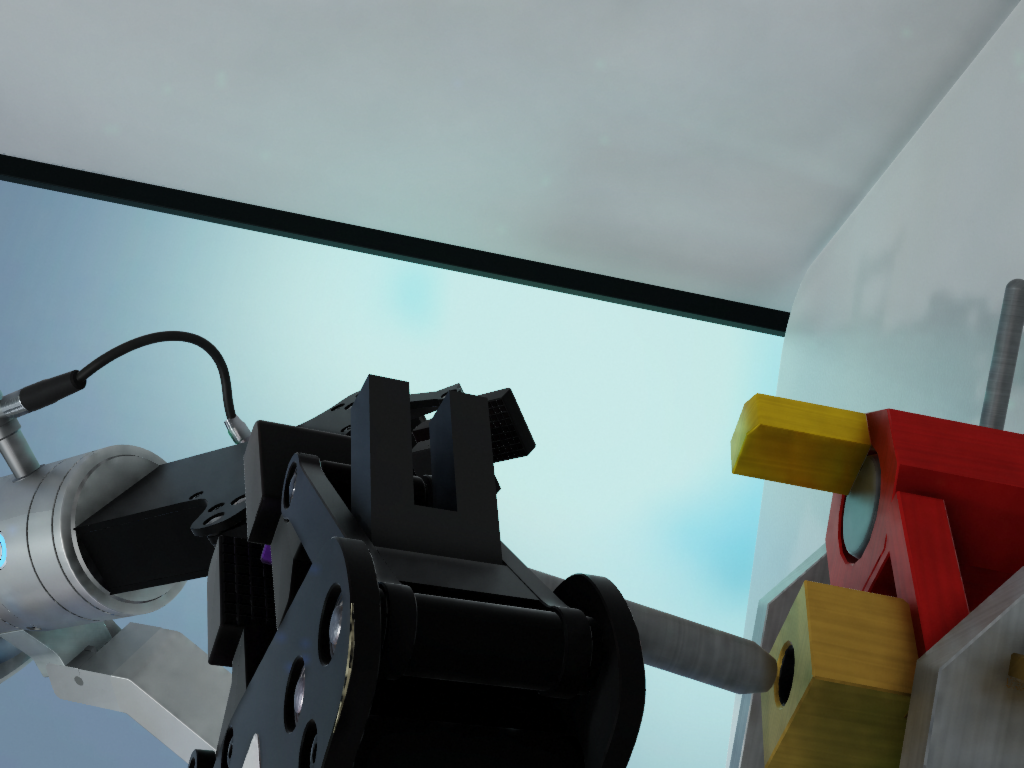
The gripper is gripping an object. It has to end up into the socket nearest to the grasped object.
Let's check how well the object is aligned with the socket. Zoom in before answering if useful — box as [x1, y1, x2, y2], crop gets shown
[630, 528, 870, 768]
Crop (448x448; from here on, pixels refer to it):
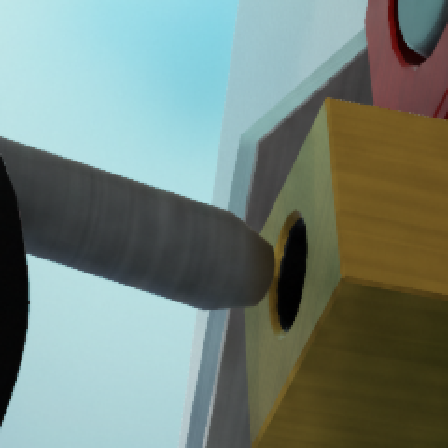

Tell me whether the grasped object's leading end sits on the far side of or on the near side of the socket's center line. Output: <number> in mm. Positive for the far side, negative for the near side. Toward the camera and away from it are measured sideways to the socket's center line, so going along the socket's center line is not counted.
-4

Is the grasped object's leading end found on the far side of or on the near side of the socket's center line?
Near side

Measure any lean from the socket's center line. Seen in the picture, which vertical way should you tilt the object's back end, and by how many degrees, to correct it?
Down, 6°

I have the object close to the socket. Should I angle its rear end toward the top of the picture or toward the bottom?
Bottom

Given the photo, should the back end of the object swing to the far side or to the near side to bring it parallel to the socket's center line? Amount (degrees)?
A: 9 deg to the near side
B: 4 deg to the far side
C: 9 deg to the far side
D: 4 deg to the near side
C

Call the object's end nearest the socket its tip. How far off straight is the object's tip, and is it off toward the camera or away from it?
9°, away from the camera

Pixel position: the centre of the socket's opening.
(289, 274)

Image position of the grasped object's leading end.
(262, 275)

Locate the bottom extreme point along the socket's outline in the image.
(280, 330)

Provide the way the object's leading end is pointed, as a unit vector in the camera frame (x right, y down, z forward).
[0.94, 0.33, 0.13]

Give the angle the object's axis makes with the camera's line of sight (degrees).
67 deg

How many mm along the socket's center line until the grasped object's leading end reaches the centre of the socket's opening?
3 mm

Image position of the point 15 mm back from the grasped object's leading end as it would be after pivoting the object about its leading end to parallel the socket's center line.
(76, 238)

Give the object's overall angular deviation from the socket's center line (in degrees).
11 deg
